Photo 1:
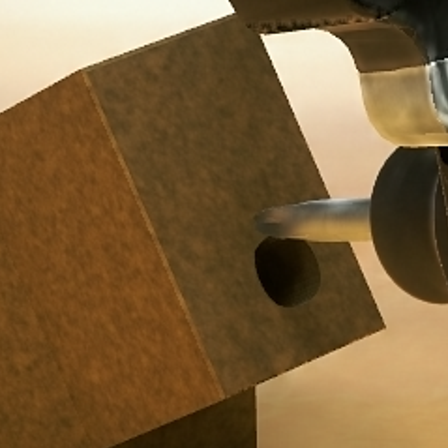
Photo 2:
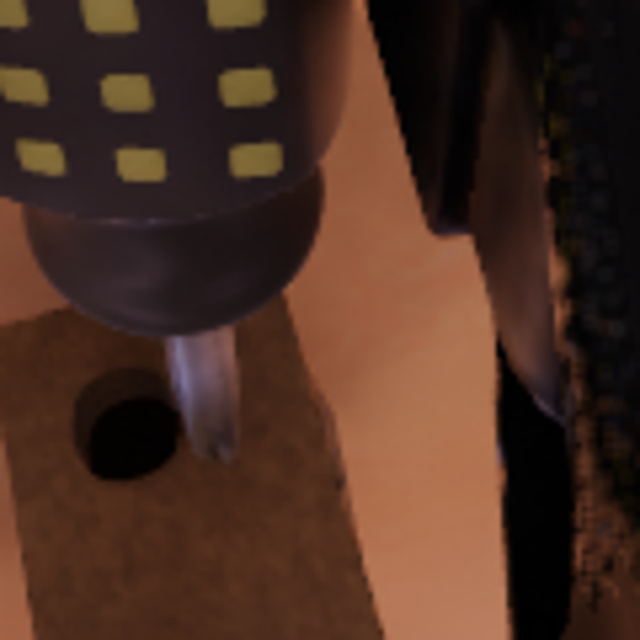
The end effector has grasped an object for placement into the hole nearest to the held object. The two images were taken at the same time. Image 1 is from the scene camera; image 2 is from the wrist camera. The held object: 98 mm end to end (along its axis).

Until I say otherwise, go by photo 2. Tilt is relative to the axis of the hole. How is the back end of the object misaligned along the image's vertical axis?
Tilted up
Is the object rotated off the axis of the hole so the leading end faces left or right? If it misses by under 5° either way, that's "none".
none
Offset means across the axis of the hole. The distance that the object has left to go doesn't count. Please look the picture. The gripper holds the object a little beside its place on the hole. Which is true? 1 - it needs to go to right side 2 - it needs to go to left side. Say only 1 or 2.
2
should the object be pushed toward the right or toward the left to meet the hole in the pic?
toward the left
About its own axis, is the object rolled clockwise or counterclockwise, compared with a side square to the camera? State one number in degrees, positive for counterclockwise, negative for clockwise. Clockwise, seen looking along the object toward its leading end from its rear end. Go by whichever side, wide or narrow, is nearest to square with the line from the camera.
-7
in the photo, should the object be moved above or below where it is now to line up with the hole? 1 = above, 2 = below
1
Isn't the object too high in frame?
No
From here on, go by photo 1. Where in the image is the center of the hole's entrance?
[287, 269]
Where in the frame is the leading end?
[260, 222]
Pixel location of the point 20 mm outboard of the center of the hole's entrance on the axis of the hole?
[362, 235]
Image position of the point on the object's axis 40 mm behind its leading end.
[430, 217]
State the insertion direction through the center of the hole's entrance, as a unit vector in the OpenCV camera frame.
[-0.58, 0.28, 0.77]
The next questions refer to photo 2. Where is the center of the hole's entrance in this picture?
[126, 423]
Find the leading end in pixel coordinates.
[220, 452]
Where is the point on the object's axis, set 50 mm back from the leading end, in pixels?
[164, 126]
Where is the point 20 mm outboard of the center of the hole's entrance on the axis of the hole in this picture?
[102, 370]
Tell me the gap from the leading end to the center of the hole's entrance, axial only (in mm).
10.4 mm
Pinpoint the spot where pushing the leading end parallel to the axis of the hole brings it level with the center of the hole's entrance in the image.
[226, 475]
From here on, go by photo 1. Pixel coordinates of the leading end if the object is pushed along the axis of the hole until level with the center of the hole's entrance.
[222, 240]
